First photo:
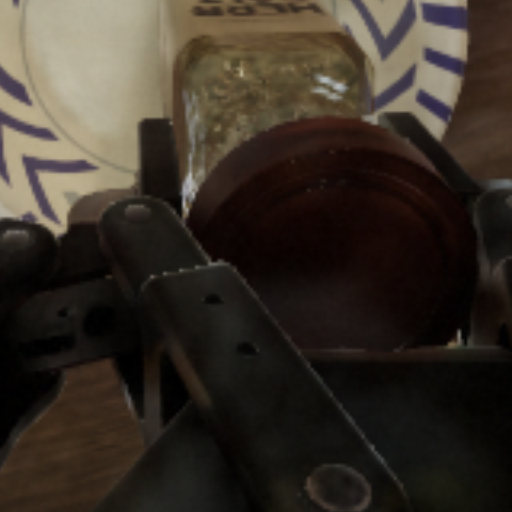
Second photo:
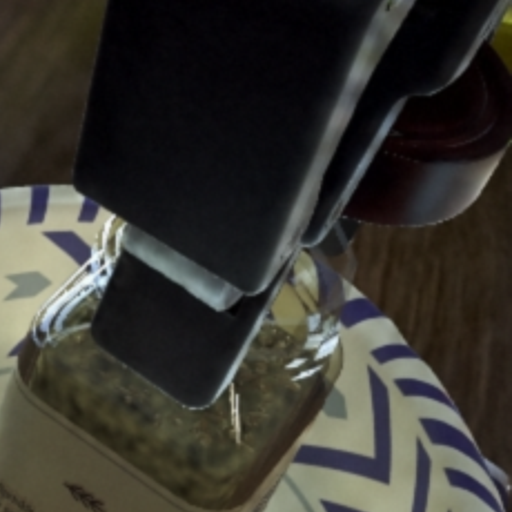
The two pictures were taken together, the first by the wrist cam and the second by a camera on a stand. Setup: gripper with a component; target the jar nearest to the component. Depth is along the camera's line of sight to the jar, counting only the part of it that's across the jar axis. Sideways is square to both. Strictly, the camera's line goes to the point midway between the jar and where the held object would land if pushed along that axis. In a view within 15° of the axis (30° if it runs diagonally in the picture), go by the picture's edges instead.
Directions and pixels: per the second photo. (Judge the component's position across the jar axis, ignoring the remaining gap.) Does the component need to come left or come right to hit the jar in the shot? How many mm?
Left, 5.6 mm
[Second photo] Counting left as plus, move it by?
5.6 mm
